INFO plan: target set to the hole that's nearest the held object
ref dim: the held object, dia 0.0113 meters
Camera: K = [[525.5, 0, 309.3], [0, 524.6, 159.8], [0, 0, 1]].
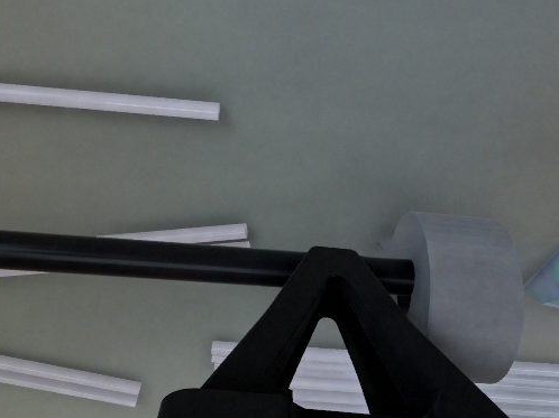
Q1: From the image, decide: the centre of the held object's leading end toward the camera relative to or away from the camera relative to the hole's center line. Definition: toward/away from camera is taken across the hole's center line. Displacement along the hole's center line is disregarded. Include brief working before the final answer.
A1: Leading end at (409, 277), hole at (403, 291)
Gap along the axis ≈ 0.3 mm
Pushed straight in, it lands at (410, 277)
Its miss has a component of 5.7 px toward the camera
Scale that way ≈ 0.91 px/mm
Offset = 5.7 / 0.91 = 6.3 mm
So: toward
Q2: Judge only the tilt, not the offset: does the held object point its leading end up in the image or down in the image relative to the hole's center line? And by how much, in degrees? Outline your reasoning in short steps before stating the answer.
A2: Leading end at (409, 277)
50 mm back along its center line: (249, 266)
If it were straight, that would be at (249, 263)
The difference has a component of 2.6 px down in the image
At about 3.34 px/mm, that's 2.6 / 3.34 = 0.8 mm
Its rear end leans asin(0.8 / 50) = 1° that way, so its leading end points up in the image
So: up, 1°
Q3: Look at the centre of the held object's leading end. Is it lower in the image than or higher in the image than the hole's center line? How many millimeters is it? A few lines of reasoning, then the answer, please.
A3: Leading end at (409, 277), hole at (403, 291)
Gap along the axis ≈ 0.3 mm
Pushed straight in, it lands at (410, 277)
Its miss has a component of 14.6 px up in the image
Scale that way ≈ 3.21 px/mm
Offset = 14.6 / 3.21 = 4.5 mm
So: higher, 4.5 mm
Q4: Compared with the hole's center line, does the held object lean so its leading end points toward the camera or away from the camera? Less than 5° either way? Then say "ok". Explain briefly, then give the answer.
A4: If it were straight, the held object would be seen about 73° from end-on
It's seen about 73° from end-on
Its rear end leans 73 - 73 = 0°
So: ok
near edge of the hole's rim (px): (411, 292)
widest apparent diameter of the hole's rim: 52 px
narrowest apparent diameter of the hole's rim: 14 px
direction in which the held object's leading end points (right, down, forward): [0.99, 0.09, 0.10]
